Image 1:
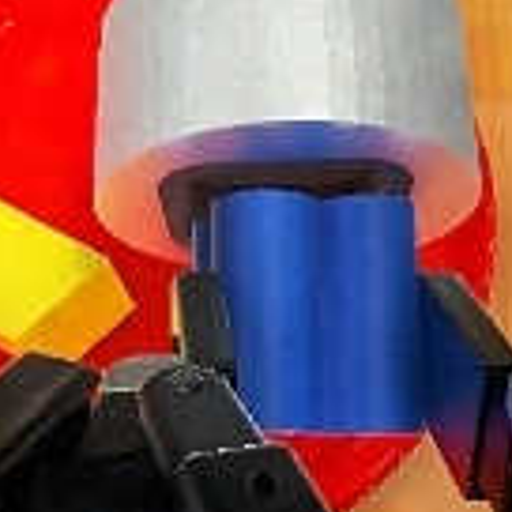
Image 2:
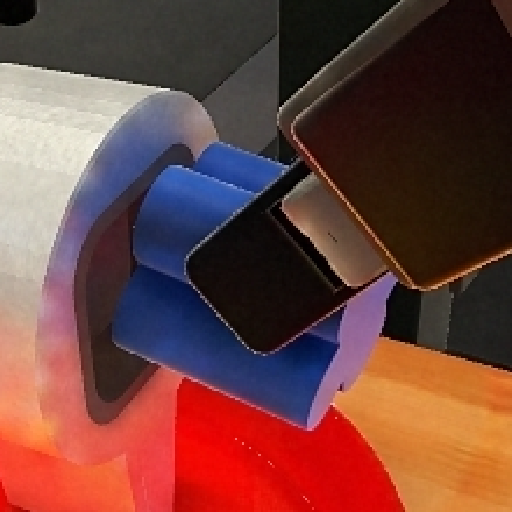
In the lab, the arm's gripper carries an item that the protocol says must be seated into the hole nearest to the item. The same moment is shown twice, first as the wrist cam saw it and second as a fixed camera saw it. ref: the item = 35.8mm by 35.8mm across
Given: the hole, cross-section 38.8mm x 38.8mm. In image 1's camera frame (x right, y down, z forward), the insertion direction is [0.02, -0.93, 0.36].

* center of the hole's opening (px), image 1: (283, 211)
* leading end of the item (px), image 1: (298, 215)
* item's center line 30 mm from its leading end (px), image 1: (302, 381)
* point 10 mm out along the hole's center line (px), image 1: (284, 260)
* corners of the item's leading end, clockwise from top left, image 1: (223, 187), (432, 196), (358, 238), (184, 232)
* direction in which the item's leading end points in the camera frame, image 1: [0.01, -0.98, 0.20]
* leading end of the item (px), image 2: (168, 244)
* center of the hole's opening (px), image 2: (142, 286)
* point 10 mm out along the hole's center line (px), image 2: (189, 298)
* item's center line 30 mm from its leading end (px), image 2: (316, 303)
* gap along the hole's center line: 5 mm
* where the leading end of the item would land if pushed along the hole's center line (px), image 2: (146, 239)
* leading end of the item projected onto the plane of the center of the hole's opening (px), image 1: (297, 192)
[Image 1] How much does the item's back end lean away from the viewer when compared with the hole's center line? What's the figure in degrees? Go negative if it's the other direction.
9
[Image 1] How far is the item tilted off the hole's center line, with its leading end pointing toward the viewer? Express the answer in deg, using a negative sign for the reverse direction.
9
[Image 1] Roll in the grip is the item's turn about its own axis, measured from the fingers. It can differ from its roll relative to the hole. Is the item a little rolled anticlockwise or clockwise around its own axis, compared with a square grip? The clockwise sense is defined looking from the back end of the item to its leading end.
clockwise
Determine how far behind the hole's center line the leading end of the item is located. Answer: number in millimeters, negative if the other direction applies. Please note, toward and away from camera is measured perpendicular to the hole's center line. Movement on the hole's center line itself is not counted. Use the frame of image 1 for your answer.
-9
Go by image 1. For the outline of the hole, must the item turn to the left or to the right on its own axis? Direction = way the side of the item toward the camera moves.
left
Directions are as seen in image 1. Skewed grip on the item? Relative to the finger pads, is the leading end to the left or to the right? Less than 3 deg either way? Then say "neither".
neither
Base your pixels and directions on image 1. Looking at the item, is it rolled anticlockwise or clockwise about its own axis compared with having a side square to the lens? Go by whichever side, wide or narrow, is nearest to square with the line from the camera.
clockwise
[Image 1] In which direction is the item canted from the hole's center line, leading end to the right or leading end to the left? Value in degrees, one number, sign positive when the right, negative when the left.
1
